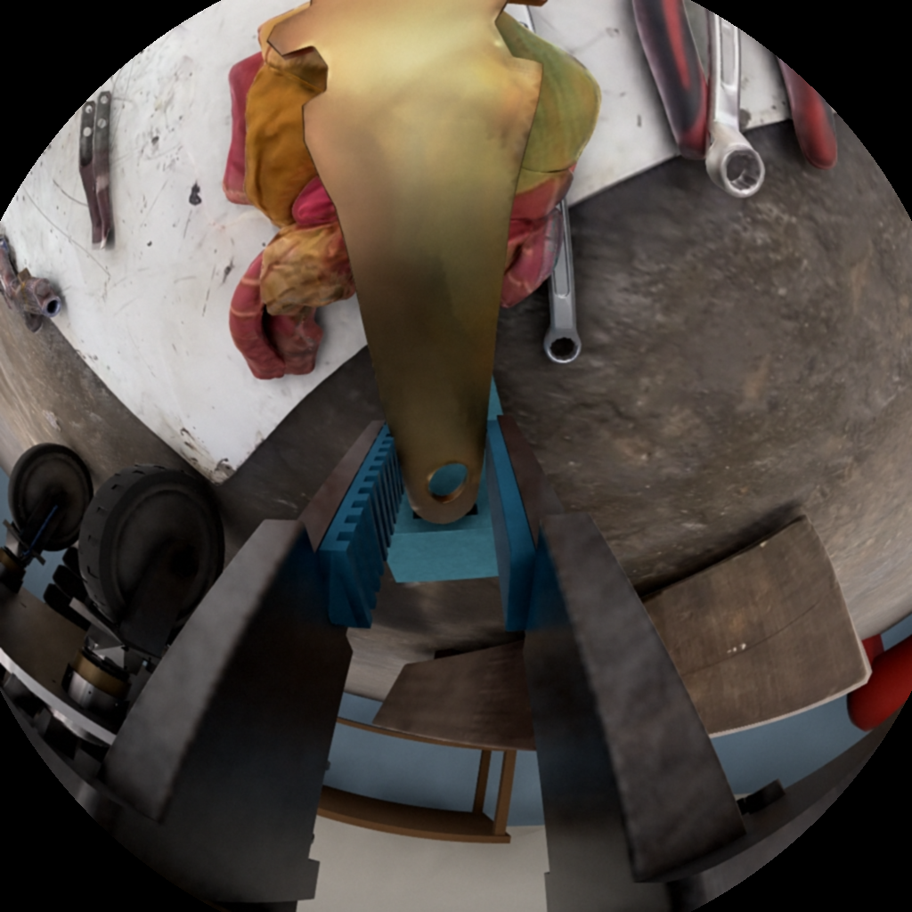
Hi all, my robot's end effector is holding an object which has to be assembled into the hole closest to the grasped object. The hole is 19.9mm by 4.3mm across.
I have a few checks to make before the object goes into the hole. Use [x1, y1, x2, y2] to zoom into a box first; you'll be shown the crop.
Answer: [310, 260, 640, 590]
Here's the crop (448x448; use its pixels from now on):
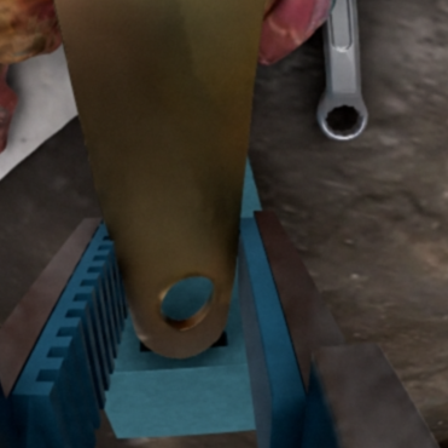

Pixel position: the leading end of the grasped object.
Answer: (183, 353)

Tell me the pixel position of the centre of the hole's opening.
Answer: (183, 341)

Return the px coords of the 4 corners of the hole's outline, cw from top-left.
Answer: (140, 336), (226, 330), (228, 346), (139, 352)

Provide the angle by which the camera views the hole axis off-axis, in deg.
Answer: 36.8°

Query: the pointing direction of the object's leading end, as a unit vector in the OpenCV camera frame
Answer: [0.04, 0.71, 0.70]

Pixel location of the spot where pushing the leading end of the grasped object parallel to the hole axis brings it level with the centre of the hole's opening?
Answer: (184, 360)

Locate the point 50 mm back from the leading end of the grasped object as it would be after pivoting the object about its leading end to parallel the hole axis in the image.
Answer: (158, 148)

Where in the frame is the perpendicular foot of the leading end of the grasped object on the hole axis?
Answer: (182, 334)

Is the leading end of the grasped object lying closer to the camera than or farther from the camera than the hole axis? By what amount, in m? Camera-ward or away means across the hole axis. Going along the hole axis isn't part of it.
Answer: closer, 0.0053 m

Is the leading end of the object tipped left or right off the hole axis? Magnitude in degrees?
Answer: left, 0.9°

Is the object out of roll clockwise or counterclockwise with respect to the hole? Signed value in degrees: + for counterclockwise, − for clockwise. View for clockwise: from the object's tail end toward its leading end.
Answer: +5.6

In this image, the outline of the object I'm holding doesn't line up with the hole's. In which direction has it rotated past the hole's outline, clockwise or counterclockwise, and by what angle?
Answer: Counterclockwise, 5.6°.

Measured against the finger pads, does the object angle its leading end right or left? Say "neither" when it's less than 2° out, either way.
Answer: neither

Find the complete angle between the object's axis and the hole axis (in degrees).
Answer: 0.9°
